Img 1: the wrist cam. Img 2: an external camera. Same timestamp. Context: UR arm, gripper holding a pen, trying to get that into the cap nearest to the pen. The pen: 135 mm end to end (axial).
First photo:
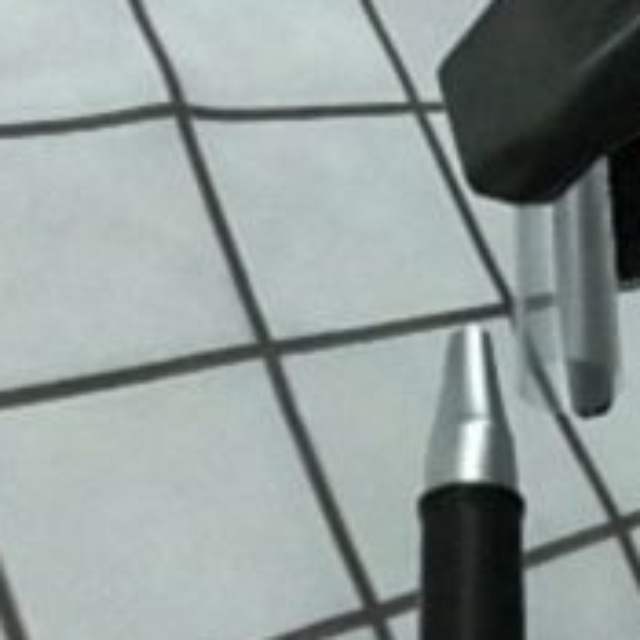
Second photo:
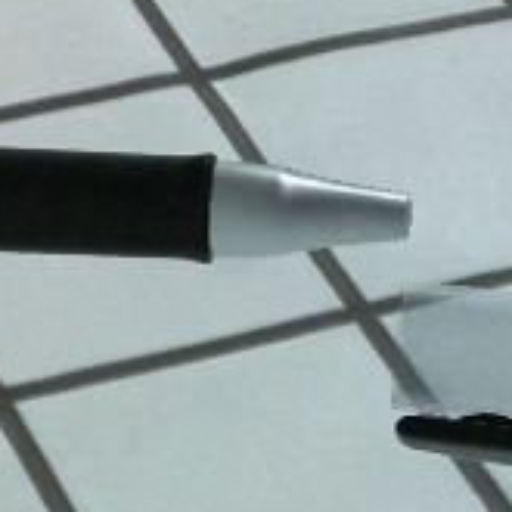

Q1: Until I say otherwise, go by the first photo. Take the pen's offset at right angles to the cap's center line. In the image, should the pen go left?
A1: No
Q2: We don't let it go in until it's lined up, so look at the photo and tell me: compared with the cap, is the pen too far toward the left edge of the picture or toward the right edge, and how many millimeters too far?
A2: Toward the left edge, 8.7 mm
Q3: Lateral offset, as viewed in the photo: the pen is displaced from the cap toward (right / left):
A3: Left
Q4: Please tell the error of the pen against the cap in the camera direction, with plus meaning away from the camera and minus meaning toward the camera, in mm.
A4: -9.7 mm
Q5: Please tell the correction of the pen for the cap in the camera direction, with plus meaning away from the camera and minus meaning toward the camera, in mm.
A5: +9.7 mm
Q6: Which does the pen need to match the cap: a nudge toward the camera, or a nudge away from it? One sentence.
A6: It needs a nudge away from the camera.
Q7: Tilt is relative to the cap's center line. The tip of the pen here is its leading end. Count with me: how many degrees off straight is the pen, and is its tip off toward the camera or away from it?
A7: 3 degrees, toward the camera.
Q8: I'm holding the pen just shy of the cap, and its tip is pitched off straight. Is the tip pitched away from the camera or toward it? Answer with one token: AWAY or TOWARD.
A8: TOWARD
